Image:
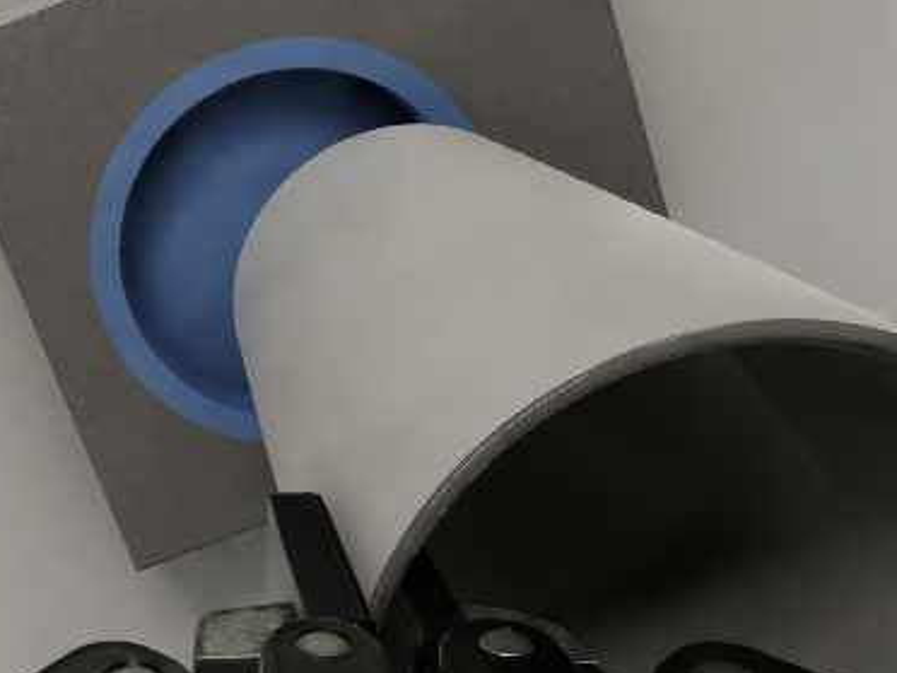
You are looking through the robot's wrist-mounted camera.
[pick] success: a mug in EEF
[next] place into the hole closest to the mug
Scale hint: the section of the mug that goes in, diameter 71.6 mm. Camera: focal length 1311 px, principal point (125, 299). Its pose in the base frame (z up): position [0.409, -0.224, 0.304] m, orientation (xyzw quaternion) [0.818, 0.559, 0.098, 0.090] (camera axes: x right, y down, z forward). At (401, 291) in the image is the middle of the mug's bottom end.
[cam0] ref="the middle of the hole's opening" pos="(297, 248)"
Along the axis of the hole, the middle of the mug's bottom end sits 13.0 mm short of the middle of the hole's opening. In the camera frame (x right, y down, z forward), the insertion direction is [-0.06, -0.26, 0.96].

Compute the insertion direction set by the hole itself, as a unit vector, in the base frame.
[0.00, 0.00, -1.00]
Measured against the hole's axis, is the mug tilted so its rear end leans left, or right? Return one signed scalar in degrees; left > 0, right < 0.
-1
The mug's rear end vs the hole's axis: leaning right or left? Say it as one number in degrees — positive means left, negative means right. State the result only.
-1
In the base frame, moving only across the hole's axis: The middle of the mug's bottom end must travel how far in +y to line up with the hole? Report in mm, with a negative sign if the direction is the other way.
-15.7
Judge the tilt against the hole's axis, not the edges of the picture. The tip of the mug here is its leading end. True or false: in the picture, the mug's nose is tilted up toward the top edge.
True
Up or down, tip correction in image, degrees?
Down 5°
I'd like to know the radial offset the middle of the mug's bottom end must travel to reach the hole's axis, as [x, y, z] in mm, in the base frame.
[-12.7, -15.7, 0.0]
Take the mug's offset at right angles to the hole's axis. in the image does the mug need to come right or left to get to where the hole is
left
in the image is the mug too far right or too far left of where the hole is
too far right
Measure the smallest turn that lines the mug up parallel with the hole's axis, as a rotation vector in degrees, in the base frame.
[-1, -5, 0]
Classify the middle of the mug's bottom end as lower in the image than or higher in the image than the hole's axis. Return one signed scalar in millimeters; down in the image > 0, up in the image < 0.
+6.3
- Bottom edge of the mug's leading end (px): (388, 445)
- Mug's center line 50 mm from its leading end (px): (484, 390)
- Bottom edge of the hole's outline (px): (291, 417)
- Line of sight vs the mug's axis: 26 deg
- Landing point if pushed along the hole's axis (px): (385, 276)
